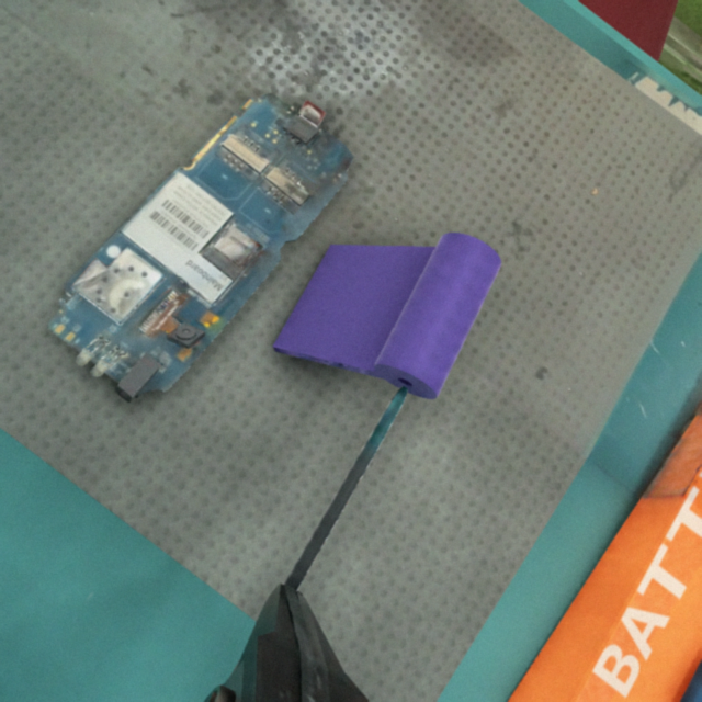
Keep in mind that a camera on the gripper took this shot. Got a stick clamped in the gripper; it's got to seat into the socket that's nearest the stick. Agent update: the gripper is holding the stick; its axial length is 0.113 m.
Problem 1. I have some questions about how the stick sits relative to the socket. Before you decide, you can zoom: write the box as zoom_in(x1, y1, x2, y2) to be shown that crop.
zoom_in(290, 360, 440, 510)
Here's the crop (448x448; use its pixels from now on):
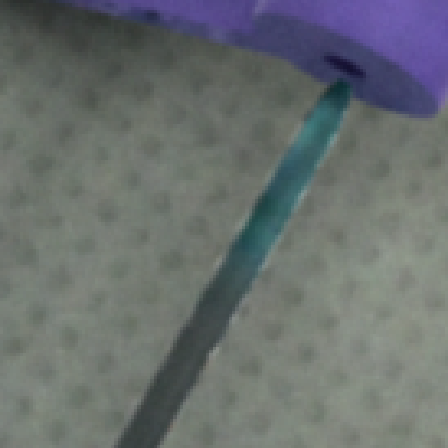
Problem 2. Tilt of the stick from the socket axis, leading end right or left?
Right
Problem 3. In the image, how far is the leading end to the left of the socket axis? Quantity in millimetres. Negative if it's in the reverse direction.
-0.7
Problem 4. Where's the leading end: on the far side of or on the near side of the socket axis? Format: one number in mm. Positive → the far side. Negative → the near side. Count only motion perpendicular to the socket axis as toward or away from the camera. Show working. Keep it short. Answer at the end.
Leading end at [344, 84], socket at [344, 66]
Gap along the axis ≈ 0.6 mm
Pushed straight in, it lands at [347, 78]
Its miss has a component of 10.2 px to the far side
Scale that way ≈ 2.68 px/mm
Offset = 10.2 / 2.68 = 3.8 mm
=> 3.8
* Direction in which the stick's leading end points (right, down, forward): [0.50, -0.80, 0.33]
